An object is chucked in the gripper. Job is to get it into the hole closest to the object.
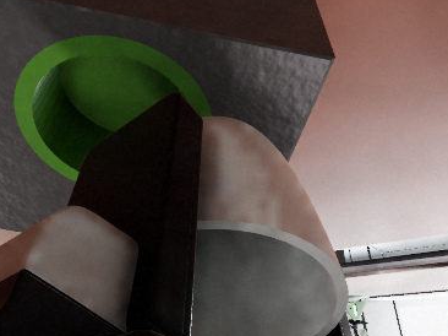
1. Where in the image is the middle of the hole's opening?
(114, 126)
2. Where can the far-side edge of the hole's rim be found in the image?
(109, 182)
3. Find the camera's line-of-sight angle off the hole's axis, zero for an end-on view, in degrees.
41 deg
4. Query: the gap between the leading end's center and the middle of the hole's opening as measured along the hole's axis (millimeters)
12 mm
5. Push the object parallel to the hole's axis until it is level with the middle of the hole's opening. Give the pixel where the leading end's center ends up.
(216, 129)
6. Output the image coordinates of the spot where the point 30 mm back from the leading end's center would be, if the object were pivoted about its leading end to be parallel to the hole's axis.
(208, 278)
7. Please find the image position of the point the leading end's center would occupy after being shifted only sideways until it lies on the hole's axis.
(103, 159)
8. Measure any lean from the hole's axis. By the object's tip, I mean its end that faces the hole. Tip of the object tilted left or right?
Left
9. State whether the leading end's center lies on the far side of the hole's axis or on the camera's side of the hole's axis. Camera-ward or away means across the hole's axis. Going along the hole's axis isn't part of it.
camera's side
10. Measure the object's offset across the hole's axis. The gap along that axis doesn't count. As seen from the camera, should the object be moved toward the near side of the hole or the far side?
far
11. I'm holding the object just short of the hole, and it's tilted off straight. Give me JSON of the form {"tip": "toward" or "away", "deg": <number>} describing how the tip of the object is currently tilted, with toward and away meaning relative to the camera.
{"tip": "away", "deg": 2}
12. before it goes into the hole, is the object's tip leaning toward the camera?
no
